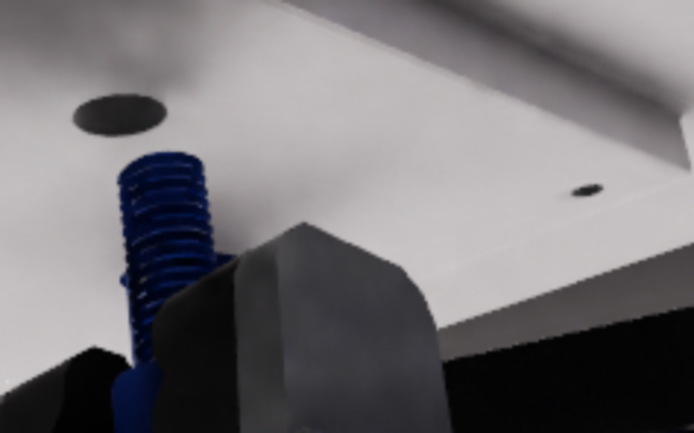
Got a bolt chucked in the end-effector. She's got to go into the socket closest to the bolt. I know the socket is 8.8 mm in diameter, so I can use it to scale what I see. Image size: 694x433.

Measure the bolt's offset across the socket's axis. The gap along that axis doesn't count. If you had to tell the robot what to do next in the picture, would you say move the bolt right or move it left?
I'd say move it left.

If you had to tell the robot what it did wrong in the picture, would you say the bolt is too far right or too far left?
I'd say it's too far right.

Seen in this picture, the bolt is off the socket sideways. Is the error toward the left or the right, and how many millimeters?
Toward the right, 3.3 mm

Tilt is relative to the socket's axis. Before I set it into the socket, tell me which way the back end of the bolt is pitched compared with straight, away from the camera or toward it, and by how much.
Toward the camera by 5°

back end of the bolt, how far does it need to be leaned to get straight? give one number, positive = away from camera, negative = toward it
+5°

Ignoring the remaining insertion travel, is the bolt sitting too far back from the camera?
No.
